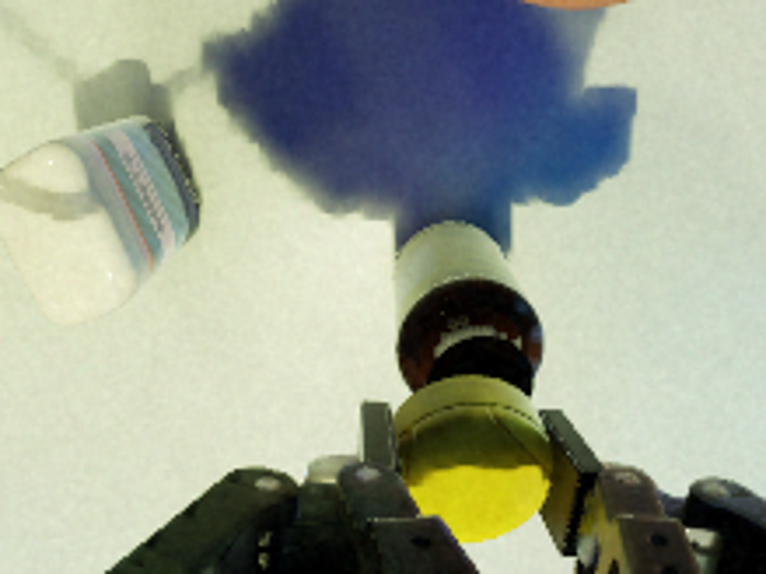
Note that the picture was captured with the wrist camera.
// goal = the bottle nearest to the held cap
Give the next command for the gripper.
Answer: Swing the held cap's rear end 7 deg towards the camera, pivoting on its leading end. Move the held cap 7.9 mm right and 3.9 mm away from the camera. Then slide it straight on.
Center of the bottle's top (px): (481, 386)
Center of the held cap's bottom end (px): (463, 442)
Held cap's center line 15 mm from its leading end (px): (470, 482)
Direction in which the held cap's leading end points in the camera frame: [0.05, -0.44, 0.90]
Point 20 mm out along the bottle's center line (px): (490, 420)
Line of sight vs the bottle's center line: 28 deg
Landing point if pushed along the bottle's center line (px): (452, 380)
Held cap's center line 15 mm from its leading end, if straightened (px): (469, 476)
